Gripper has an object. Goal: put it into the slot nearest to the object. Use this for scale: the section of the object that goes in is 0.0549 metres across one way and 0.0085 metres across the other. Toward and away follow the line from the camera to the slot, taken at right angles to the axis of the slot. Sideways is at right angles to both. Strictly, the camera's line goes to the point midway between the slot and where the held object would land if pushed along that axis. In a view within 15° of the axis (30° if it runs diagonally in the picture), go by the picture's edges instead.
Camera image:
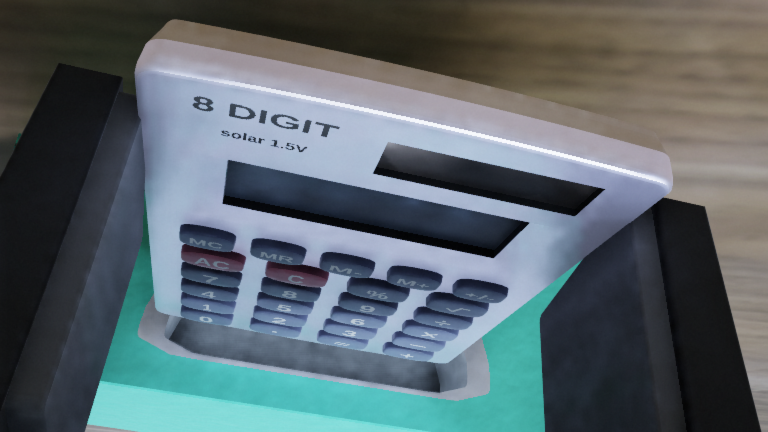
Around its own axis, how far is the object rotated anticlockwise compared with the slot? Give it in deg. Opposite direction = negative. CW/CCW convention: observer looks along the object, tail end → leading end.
-1
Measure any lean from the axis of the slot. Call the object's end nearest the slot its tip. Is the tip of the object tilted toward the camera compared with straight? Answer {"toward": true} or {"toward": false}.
{"toward": false}
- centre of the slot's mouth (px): [322, 342]
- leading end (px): [306, 325]
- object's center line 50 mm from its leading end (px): [355, 231]
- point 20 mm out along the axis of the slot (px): [343, 309]
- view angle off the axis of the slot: 19°
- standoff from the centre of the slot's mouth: 4.4 mm
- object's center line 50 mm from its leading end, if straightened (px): [365, 214]
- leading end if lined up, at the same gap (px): [326, 335]
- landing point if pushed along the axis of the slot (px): [302, 332]
